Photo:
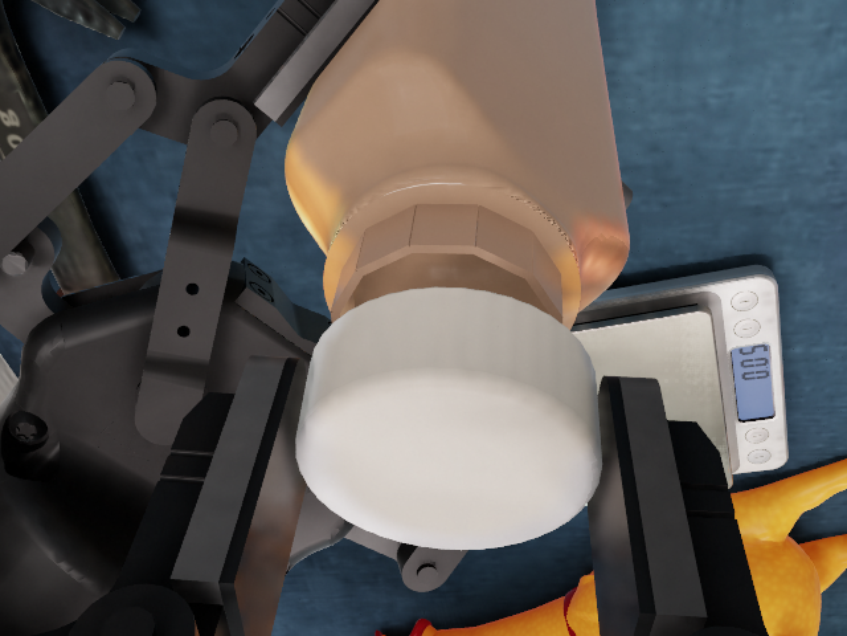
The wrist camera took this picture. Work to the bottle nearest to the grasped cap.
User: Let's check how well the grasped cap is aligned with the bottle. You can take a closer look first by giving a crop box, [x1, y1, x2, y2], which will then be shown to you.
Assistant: [190, 150, 640, 600]
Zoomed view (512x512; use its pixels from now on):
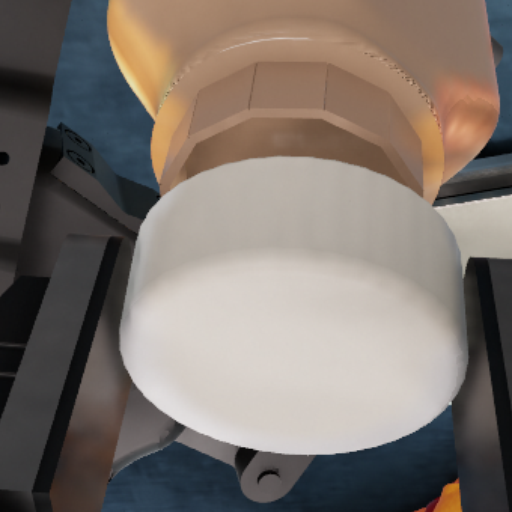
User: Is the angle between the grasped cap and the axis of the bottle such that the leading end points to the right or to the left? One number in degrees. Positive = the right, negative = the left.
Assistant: -0.7
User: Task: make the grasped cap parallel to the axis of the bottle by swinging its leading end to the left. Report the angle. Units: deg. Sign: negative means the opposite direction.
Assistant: -0.7
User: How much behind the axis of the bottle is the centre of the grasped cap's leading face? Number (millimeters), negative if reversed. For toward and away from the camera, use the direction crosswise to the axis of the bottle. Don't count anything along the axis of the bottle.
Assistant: +0.2
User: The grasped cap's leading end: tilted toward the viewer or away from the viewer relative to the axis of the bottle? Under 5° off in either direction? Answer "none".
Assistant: toward
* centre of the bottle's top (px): (291, 214)
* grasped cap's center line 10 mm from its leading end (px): (293, 334)
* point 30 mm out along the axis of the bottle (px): (272, 395)
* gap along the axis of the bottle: 9.7 mm
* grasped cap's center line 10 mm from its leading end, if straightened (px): (293, 327)
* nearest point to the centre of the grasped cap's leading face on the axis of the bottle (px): (285, 265)
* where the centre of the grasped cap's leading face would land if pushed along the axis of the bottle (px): (303, 216)
